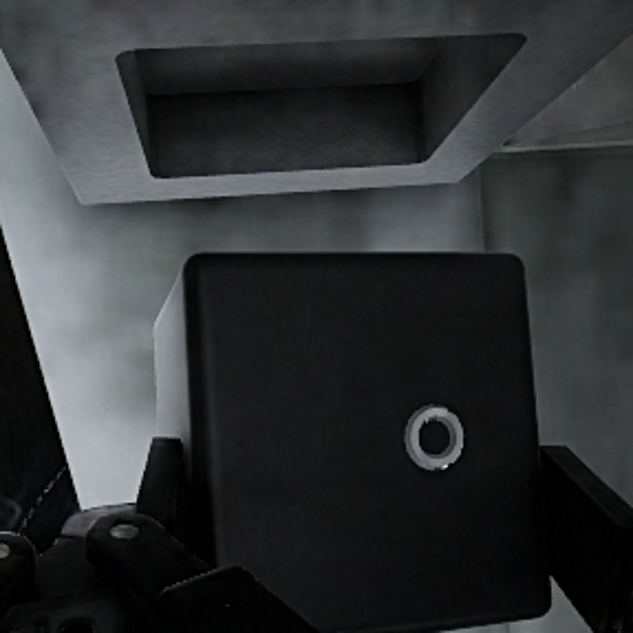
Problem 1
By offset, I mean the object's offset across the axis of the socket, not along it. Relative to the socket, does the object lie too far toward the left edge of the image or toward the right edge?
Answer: It lies too far toward the left edge.

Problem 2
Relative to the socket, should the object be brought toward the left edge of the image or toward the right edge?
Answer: It should be brought toward the right edge.

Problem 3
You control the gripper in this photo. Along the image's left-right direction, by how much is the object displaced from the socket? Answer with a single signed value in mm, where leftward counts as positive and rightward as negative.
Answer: +1 mm

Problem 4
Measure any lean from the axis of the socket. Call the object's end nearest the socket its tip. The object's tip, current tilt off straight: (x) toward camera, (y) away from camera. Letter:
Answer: y

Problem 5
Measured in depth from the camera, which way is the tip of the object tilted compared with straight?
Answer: Away from the camera

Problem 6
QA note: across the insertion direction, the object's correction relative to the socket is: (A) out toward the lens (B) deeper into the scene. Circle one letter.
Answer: A

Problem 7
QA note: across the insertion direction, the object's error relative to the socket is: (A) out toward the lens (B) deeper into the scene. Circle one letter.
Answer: B

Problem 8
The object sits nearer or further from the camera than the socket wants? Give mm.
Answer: Further, 15 mm.
